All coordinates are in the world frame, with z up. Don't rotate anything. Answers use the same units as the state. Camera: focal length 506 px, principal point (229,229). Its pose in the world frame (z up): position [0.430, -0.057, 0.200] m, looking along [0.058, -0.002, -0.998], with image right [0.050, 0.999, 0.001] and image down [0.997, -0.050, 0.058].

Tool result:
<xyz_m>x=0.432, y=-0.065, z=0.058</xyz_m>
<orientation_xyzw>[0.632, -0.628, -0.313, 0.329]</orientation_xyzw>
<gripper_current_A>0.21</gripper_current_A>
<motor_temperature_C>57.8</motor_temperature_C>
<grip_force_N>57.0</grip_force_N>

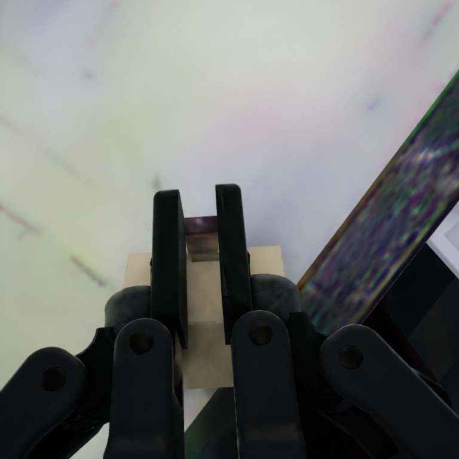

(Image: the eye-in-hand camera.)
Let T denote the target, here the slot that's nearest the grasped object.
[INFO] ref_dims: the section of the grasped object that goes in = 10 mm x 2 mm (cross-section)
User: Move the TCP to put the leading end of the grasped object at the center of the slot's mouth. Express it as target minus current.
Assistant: x=0.002, y=0.002, z=0.001
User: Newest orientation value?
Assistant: [0.632, -0.628, -0.313, 0.329]
